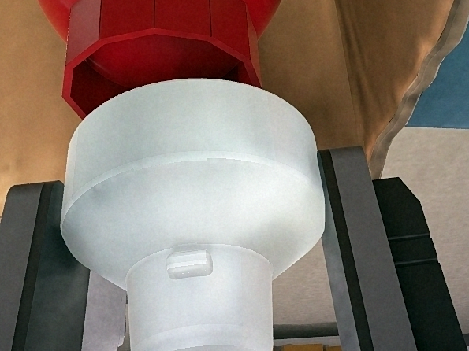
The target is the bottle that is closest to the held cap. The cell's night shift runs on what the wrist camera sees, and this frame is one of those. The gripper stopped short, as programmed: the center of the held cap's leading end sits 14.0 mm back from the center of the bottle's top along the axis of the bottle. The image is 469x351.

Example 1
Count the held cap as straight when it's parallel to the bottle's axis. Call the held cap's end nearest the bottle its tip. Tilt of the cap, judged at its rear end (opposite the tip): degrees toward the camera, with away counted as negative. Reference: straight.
6.4°
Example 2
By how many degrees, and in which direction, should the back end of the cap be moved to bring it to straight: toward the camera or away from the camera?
6.4°, away from the camera
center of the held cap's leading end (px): (195, 158)
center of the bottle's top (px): (163, 92)
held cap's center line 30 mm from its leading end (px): (202, 329)
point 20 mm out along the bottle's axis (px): (163, 191)
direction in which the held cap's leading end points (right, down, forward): [-0.11, -0.78, 0.61]
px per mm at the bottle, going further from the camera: 3.2
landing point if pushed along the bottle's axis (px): (193, 91)
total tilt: 6.4°
